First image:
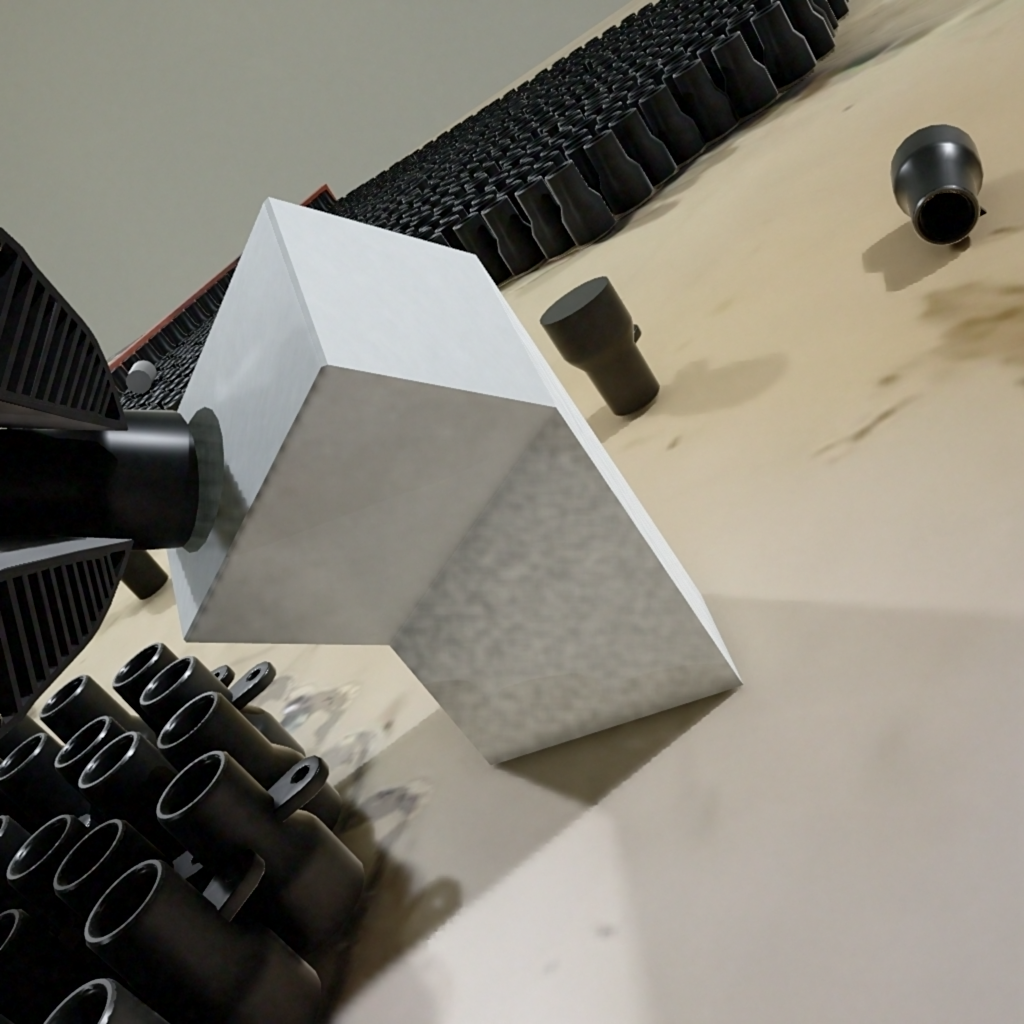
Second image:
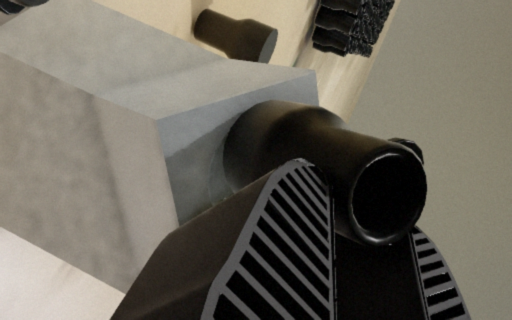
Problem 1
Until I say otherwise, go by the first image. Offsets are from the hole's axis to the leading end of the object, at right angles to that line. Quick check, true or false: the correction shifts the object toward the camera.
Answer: True
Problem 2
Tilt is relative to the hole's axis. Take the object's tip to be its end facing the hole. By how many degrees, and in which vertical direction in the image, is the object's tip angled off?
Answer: 7° up
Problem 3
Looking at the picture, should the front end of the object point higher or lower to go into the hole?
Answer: lower
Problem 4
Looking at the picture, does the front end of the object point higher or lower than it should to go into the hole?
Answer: higher
